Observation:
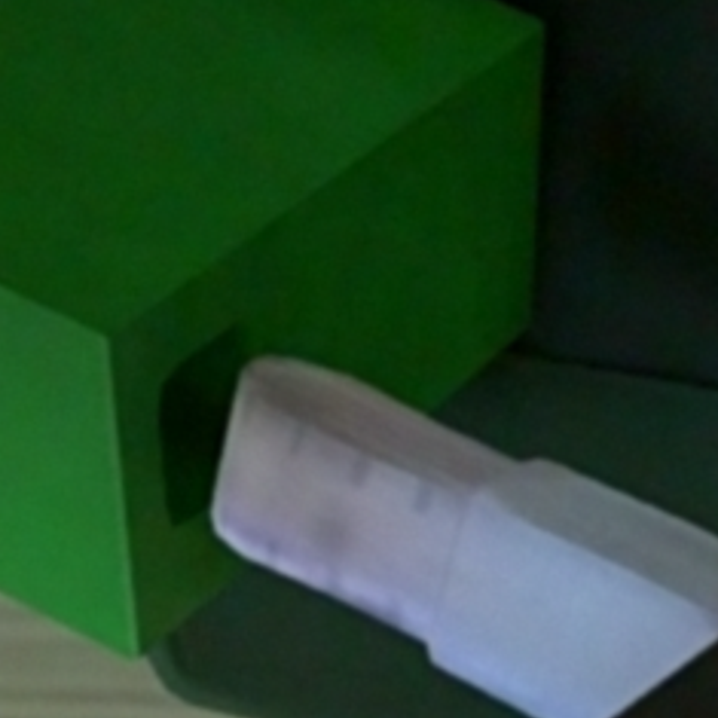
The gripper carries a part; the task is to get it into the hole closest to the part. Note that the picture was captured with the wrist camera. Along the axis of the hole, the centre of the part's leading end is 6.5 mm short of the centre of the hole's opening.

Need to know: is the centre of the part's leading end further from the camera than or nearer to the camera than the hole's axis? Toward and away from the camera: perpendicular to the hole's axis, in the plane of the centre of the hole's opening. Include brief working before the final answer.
Leading end at [241, 437], hole at [214, 421]
Gap along the axis ≈ 6.5 mm
Pushed straight in, it lands at [168, 401]
Its miss has a component of 50.2 px nearer to the camera
Scale that way ≈ 7.22 px/mm
Offset = 50.2 / 7.22 = 7.0 mm
Answer: Nearer
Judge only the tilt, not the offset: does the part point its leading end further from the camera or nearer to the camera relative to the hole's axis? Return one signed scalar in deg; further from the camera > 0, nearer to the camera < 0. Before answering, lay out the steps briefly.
Leading end at [241, 437]
30 mm back along its center line: [596, 612]
If it were straight, that would be at [592, 609]
The difference has a component of 5.9 px further from the camera
At about 5.24 px/mm, that's 5.9 / 5.24 = 1.1 mm
Its tail end leans asin(1.1 / 30) = 2° that way, so its leading end points nearer to the camera
Answer: -2
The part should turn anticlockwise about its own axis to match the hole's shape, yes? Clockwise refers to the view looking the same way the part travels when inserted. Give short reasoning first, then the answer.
Across its leading end, its midline runs from [224, 516] to [258, 356]
Matched to the hole, that would run from [242, 504] to [239, 367]
So it's rolled about 19° clockwise
Answer: Yes
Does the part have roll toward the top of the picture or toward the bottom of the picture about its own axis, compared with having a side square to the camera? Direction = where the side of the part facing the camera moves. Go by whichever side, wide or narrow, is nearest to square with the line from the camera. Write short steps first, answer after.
Across its leading end, its midline runs from [224, 516] to [258, 356]
Square to the camera, that would run from [199, 518] to [282, 357]
So it's rolled about 29° toward the bottom of the picture
Answer: Down
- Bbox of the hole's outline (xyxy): [155, 302, 268, 538]
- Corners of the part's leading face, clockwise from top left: [227, 368], [288, 345], [254, 502], [194, 530]
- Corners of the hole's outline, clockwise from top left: [155, 382], [261, 302], [268, 456], [168, 538]
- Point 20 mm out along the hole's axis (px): [434, 528]
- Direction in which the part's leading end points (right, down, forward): [-0.89, -0.42, 0.19]
